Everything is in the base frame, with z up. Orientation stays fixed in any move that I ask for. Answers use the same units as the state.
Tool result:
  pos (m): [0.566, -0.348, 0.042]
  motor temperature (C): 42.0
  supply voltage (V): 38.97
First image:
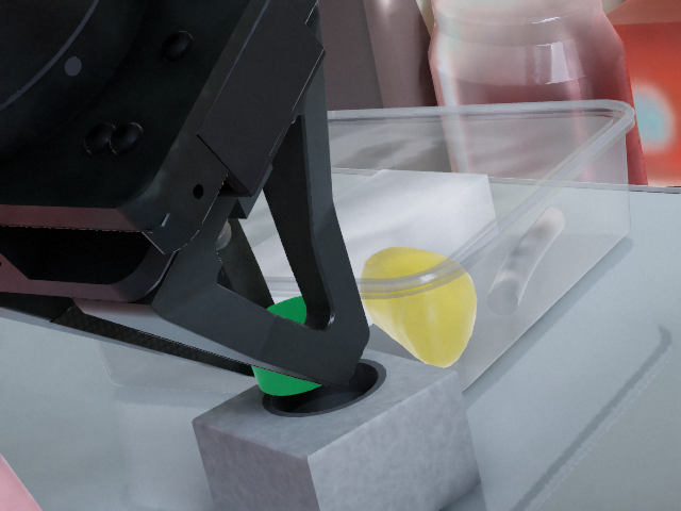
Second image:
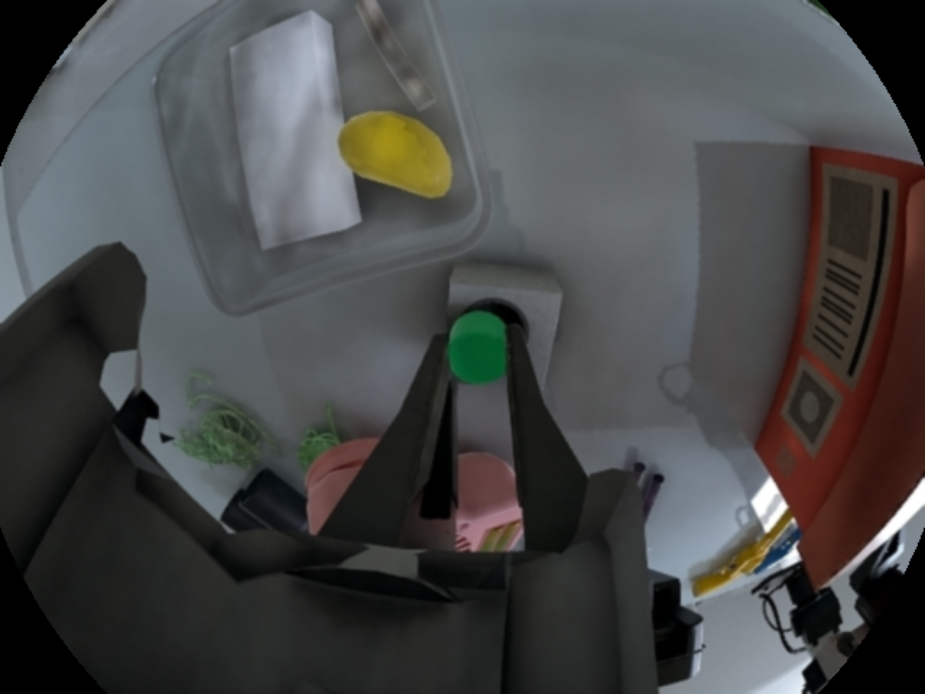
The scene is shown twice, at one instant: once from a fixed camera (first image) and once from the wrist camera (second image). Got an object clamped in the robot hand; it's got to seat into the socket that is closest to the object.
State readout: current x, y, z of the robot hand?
[0.566, -0.348, 0.042]
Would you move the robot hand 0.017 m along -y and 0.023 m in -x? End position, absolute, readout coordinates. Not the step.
[0.543, -0.365, 0.042]
